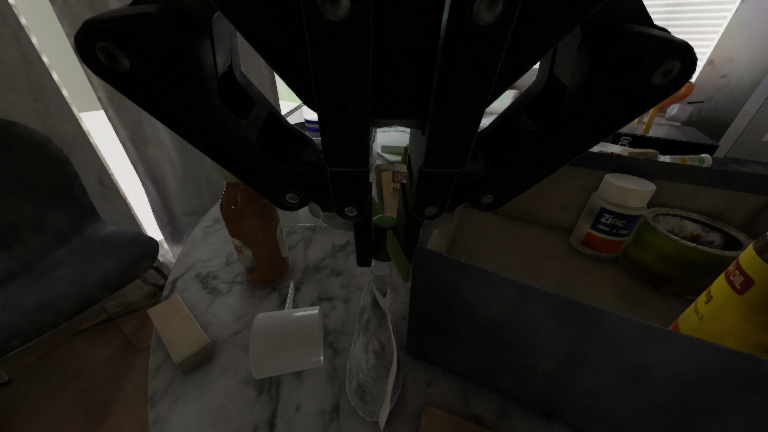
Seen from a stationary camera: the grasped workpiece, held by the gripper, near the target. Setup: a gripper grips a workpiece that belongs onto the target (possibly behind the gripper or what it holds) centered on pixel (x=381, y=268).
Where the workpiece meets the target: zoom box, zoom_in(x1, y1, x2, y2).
zoom_in(320, 200, 420, 300)
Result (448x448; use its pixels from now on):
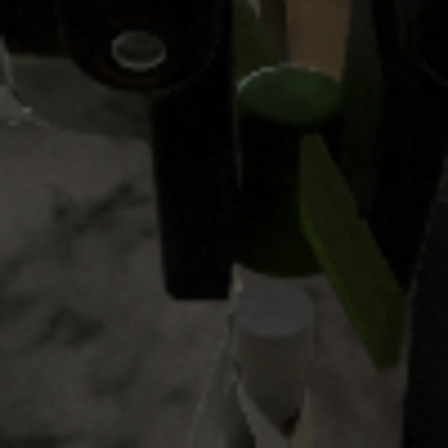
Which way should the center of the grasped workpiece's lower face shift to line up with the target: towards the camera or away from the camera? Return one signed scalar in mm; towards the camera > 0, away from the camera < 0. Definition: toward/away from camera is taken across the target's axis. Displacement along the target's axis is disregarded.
0
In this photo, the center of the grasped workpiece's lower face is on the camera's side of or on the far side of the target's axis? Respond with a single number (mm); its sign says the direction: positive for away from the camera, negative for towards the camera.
0
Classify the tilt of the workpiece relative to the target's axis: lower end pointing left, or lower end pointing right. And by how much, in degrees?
left, 1.0°
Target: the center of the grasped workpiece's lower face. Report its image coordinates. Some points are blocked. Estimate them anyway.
(288, 238)
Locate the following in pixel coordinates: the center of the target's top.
(273, 307)
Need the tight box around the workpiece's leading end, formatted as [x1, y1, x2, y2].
[215, 193, 361, 287]
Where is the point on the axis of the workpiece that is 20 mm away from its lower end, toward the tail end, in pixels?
(294, 96)
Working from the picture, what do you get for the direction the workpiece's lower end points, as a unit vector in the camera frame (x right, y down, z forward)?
[-0.03, 0.85, 0.53]
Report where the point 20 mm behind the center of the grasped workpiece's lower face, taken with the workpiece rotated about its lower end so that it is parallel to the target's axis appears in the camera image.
(291, 96)
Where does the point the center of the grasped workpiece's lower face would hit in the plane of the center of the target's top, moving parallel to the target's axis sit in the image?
(286, 306)
